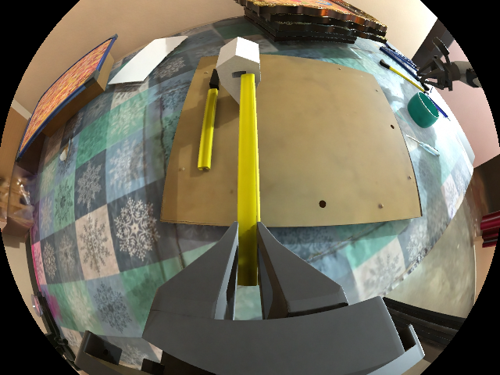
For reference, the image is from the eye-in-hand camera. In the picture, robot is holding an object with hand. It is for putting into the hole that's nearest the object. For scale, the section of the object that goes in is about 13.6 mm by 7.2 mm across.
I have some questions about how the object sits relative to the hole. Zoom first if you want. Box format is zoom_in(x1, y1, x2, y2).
zoom_in(180, 50, 280, 150)
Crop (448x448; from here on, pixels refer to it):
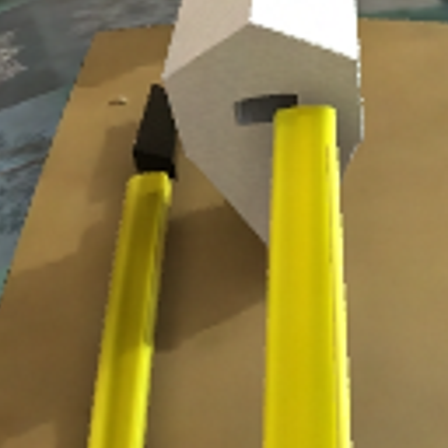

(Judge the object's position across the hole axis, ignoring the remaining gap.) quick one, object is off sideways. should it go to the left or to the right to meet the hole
to the left

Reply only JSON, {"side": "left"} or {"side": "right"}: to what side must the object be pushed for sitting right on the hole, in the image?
{"side": "left"}

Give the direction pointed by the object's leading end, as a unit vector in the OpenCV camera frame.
[0.00, -0.97, 0.24]

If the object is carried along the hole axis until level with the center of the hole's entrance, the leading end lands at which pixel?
(304, 110)

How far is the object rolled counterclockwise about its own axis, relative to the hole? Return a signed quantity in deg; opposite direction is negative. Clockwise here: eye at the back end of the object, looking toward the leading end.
0.2

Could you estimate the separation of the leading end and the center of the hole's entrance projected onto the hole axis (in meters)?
0.0026

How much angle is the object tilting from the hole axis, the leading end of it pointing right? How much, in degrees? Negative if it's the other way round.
-0.6

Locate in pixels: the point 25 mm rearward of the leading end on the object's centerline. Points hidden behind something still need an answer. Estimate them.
(304, 192)

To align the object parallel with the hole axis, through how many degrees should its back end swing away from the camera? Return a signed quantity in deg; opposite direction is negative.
-3.0

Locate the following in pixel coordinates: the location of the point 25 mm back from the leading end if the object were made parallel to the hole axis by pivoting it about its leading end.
(303, 188)

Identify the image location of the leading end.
(304, 117)

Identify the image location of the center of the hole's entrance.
(266, 109)

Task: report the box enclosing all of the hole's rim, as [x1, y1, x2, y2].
[233, 93, 297, 125]
